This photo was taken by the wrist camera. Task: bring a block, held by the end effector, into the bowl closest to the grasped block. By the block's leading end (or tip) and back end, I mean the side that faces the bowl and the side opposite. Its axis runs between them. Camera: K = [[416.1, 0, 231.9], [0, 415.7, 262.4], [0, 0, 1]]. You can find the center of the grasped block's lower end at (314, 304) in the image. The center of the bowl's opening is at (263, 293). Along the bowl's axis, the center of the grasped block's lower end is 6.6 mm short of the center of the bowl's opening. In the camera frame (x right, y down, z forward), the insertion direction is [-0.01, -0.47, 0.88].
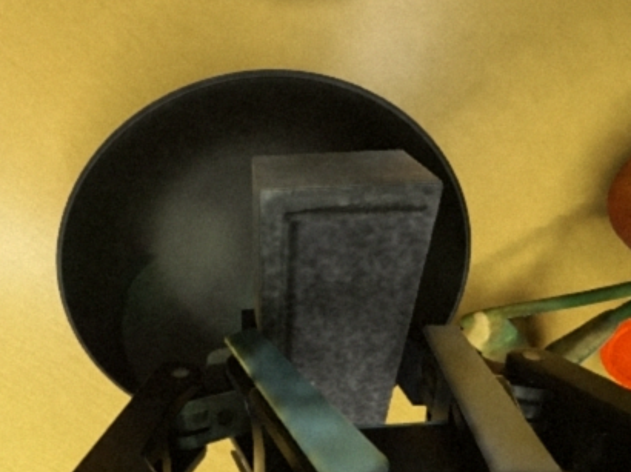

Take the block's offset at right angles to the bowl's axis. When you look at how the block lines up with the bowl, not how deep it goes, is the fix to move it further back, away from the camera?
No
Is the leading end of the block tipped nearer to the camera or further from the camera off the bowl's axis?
Nearer
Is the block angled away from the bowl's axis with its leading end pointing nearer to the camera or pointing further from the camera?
Nearer
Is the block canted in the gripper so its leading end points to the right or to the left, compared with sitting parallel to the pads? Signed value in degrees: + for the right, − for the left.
0.0
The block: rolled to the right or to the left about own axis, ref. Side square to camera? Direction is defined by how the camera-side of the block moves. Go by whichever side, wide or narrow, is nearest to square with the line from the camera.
Right
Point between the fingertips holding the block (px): (315, 327)
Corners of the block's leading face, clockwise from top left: (251, 155), (403, 148), (356, 404), (254, 409)
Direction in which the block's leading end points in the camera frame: [-0.03, -0.52, 0.85]
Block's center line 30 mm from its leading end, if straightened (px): (330, 353)
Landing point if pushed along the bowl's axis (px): (311, 295)
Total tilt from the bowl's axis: 3.6°
